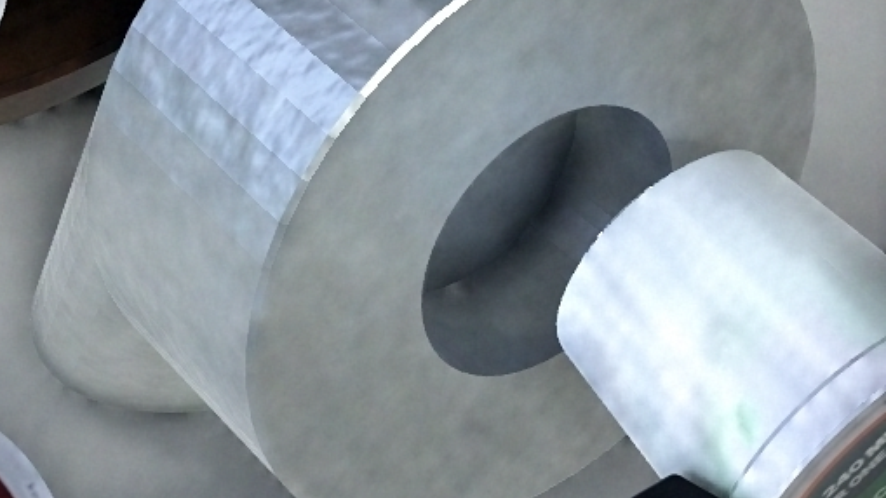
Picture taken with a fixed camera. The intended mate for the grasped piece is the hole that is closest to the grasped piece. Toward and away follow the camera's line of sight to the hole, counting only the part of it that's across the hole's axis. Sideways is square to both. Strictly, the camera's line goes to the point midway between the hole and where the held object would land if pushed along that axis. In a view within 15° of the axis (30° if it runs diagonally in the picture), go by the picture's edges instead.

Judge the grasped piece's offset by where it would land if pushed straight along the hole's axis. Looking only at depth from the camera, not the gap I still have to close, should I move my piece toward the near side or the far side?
Toward the near side.
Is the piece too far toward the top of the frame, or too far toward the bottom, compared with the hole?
Too far toward the top
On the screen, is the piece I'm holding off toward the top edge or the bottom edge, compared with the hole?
top
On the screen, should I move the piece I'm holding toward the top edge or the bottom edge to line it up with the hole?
bottom
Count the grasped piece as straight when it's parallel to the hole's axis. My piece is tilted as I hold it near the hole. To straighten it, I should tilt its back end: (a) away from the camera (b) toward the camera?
b
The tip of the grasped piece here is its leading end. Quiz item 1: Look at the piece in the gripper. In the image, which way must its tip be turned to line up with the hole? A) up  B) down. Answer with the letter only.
B
